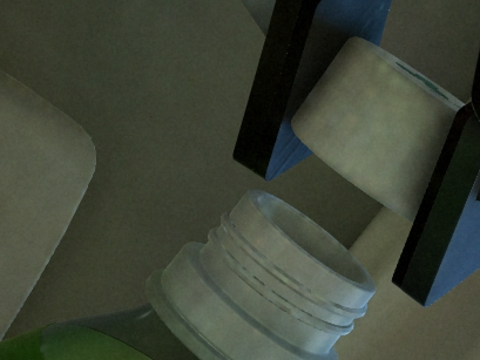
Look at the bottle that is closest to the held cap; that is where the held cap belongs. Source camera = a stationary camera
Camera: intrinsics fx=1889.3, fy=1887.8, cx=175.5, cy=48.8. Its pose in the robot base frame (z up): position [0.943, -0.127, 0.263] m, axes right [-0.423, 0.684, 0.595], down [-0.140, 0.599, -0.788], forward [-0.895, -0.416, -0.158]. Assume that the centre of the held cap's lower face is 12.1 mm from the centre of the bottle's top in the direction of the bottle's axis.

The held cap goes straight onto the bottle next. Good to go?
Not yet. Swing the held cap's upper end 3.1° right, pivoting on its leading end. Shift the held cap 1.0 mm left and 2.0 mm closer to the camera. Then push it straight on.
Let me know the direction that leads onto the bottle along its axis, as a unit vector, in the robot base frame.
[0.00, 0.00, -1.00]
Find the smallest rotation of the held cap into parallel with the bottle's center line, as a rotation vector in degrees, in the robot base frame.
[-3, 0, 0]
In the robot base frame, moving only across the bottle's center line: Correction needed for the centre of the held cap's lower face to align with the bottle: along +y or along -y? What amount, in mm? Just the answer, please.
-y, 0.4 mm
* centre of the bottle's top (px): (312, 238)
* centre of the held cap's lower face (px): (367, 180)
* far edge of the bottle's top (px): (322, 227)
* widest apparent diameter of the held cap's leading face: 196 px
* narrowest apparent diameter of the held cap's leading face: 25 px
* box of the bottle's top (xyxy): [248, 187, 377, 291]
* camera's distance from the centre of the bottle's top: 29.2 cm
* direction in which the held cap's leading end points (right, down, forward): [-0.56, 0.82, 0.13]
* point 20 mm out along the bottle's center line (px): (392, 137)
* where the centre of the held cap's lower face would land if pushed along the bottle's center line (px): (319, 241)
